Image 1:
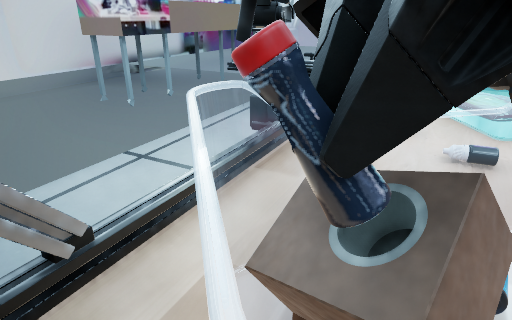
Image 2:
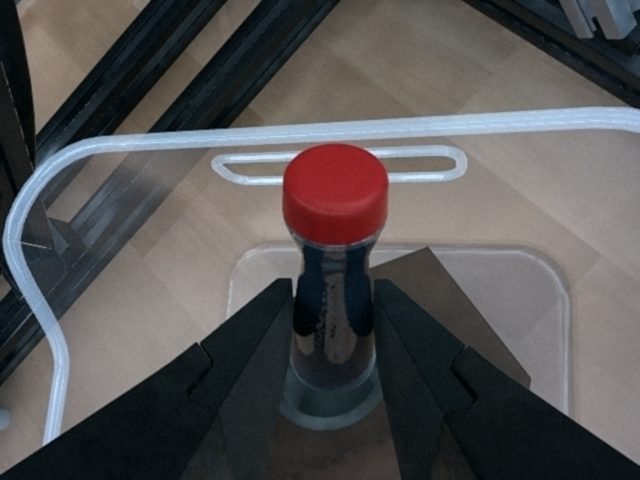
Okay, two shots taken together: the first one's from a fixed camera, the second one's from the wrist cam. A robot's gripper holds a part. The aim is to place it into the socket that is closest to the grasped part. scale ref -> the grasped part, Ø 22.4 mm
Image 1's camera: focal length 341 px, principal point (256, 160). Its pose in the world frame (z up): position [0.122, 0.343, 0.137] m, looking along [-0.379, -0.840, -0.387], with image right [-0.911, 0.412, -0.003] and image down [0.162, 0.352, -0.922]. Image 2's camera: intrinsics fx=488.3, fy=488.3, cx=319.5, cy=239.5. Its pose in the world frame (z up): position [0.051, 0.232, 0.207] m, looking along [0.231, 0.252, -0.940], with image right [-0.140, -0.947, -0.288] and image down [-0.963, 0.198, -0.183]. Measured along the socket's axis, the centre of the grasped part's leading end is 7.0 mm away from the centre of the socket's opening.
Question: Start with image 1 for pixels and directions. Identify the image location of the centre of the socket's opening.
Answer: (374, 221)
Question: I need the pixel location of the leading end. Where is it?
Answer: (359, 206)
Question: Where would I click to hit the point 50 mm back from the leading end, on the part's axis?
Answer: (278, 75)
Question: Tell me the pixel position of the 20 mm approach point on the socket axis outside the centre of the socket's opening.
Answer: (345, 181)
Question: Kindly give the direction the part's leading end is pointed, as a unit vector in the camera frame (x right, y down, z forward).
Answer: [0.55, 0.80, 0.24]
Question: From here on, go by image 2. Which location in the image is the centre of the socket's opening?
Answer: (328, 370)
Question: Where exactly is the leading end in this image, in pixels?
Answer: (332, 354)
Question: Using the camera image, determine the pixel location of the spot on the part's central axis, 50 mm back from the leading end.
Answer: (334, 225)
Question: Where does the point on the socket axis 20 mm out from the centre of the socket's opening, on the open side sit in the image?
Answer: (314, 325)
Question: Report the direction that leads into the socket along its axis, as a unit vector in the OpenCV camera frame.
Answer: [0.19, 0.73, 0.65]
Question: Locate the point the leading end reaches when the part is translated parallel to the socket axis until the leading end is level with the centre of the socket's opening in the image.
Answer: (336, 369)
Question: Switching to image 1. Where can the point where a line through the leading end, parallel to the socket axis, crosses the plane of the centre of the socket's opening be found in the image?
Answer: (368, 219)
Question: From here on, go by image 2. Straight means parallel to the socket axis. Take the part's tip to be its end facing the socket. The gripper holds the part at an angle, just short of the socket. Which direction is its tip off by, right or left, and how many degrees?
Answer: Left, 8 degrees
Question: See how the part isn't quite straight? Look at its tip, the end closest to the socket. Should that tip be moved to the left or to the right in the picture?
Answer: Right
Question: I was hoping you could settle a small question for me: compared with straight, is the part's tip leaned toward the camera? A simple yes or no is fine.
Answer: No
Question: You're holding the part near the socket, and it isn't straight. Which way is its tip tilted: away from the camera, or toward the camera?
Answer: away
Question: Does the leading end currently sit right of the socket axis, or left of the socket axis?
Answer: right
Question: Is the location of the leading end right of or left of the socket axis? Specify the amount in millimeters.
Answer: right, 2 mm
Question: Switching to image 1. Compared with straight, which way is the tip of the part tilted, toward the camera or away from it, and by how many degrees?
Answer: Toward the camera, 12°
